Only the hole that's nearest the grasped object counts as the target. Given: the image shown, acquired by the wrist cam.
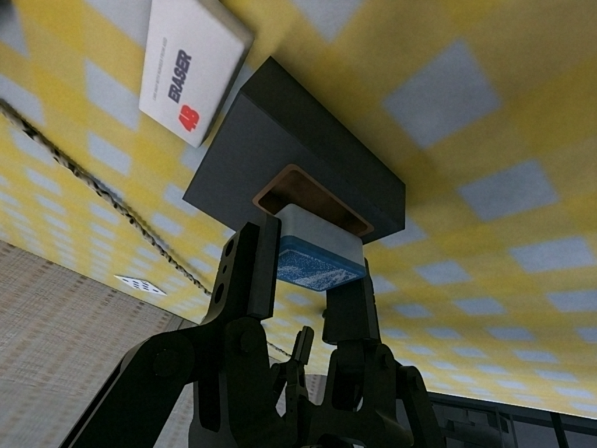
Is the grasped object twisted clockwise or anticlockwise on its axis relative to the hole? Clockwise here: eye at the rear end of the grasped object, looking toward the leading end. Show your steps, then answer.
Across its leading end, its midline runs from (269, 217) to (339, 248)
Matched to the hole, that would run from (268, 217) to (340, 248)
So it's rolled about 2° clockwise
Answer: clockwise
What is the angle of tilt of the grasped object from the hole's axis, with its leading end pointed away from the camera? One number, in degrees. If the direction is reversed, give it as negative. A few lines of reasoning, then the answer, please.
If it were straight, the grasped object would be seen about 56° from end-on
It's seen about 58° from end-on
Its rear end leans 58 - 56 = 2° further from the camera, so its leading end points nearer to the camera
Answer: -2
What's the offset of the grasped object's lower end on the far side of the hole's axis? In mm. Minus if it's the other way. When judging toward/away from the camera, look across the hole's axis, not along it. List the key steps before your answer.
Leading end at (307, 234), hole at (311, 214)
Gap along the axis ≈ 6.1 mm
Pushed straight in, it lands at (310, 224)
Its miss has a component of 9.1 px further from the camera
Scale that way ≈ 1.31 px/mm
Offset = 9.1 / 1.31 = 6.9 mm
Answer: 6.9
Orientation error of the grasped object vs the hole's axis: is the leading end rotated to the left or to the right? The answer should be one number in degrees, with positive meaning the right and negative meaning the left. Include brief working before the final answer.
Leading end at (307, 234)
10 mm back along its center line: (307, 253)
If it were straight, that would be at (302, 252)
The difference has a component of 5.4 px to the right
At about 2.28 px/mm, that's 5.4 / 2.28 = 2.4 mm
Its rear end leans asin(2.4 / 10) = 14° that way, so its leading end points to the left
Answer: -14
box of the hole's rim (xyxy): [255, 167, 370, 248]
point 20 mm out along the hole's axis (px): (299, 251)
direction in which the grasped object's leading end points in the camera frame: [0.04, -0.83, 0.56]
